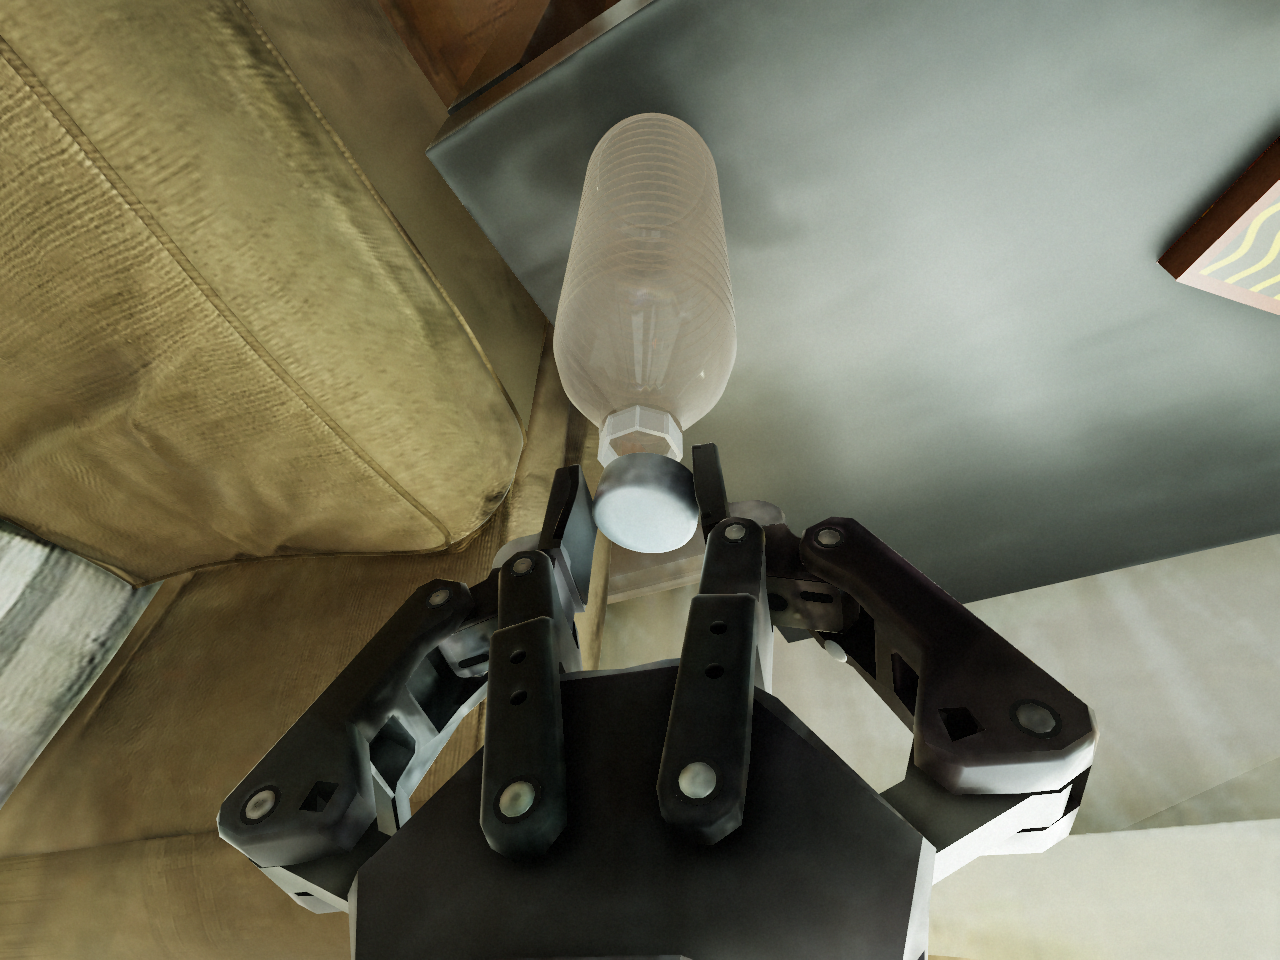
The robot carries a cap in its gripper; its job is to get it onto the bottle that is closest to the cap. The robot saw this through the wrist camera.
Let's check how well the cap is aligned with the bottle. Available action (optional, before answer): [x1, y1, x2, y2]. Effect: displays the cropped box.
[560, 400, 730, 570]
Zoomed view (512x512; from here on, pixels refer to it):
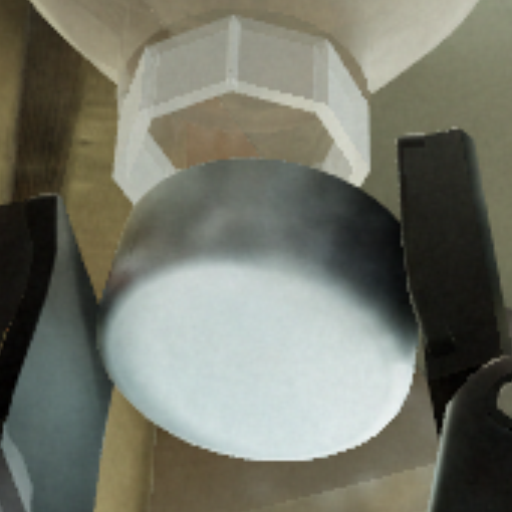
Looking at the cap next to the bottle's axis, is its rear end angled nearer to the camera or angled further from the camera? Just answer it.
Nearer
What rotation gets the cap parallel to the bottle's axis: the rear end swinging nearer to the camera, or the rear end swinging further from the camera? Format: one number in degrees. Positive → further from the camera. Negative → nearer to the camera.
2
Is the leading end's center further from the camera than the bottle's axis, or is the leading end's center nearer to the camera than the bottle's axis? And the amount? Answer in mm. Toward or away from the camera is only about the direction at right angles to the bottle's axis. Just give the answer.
Further, 7.7 mm
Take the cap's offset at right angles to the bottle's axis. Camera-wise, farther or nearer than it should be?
Farther
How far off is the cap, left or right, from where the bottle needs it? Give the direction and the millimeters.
3.3 mm right
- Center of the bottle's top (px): [240, 174]
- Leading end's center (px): [272, 268]
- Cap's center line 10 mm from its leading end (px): [254, 344]
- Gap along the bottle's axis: 5.1 mm
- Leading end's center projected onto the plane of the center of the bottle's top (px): [273, 229]
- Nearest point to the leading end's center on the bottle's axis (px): [239, 213]
